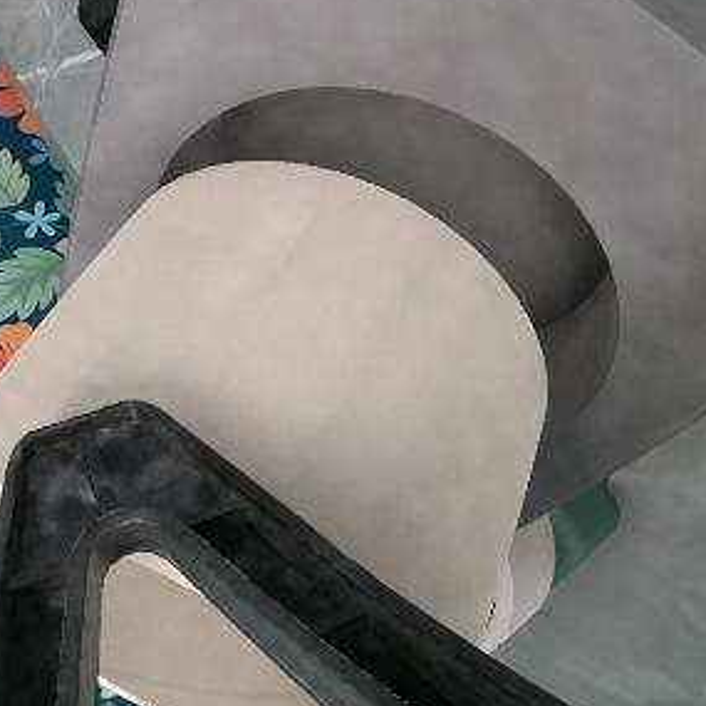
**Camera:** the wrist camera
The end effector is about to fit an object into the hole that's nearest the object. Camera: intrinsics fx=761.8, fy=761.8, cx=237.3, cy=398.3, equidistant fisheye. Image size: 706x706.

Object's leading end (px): [317, 361]
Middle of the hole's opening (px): [370, 309]
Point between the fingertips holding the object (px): [140, 588]
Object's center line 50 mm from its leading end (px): [184, 609]
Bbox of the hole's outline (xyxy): [150, 88, 620, 460]
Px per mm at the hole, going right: 5.9
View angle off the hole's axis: 46°

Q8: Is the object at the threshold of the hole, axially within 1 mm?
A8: No
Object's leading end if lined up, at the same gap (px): [358, 339]

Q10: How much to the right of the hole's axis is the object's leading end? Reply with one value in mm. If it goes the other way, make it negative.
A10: -4.8

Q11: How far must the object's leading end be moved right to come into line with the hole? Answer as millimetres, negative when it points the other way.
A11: 4.8

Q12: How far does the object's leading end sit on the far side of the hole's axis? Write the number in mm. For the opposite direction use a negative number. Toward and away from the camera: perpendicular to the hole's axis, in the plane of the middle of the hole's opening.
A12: 9.8

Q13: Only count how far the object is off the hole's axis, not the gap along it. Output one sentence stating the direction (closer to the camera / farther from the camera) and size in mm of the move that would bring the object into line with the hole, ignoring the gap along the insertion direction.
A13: Move it 9.8 mm closer to the camera.

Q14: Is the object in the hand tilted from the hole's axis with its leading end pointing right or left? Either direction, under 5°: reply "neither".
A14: neither

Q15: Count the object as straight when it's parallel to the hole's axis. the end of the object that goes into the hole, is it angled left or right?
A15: right

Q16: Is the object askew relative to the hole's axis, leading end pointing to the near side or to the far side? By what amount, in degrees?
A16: 0°
